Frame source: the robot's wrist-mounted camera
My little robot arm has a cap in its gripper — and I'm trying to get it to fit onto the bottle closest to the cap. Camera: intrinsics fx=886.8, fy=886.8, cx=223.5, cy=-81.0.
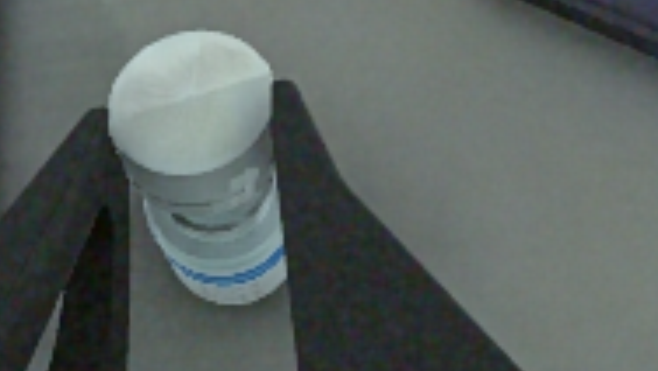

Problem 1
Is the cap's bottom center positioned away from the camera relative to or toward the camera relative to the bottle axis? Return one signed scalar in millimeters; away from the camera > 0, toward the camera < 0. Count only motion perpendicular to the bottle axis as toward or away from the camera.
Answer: 0.2
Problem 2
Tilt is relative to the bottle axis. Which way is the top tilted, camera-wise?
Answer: Away from the camera.
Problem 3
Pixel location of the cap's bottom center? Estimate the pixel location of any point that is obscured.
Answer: [202, 137]
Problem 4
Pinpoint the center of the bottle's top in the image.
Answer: [213, 173]
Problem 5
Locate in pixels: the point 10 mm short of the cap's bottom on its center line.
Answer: [192, 104]
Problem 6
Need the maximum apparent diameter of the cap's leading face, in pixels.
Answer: 167 px
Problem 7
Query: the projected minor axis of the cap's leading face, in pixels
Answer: 143 px
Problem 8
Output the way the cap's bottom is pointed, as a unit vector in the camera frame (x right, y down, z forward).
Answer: [0.15, 0.70, 0.70]
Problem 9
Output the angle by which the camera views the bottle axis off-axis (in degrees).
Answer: 20.6°
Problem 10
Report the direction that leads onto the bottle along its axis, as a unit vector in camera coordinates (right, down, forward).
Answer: [0.11, 0.58, 0.81]
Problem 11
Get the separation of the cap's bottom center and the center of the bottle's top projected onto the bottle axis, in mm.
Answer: 16.5 mm
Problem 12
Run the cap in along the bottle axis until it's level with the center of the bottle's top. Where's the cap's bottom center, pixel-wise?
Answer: [214, 172]
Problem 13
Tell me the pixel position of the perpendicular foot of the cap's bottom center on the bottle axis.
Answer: [202, 139]
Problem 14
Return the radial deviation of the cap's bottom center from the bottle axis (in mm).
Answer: 0.2 mm
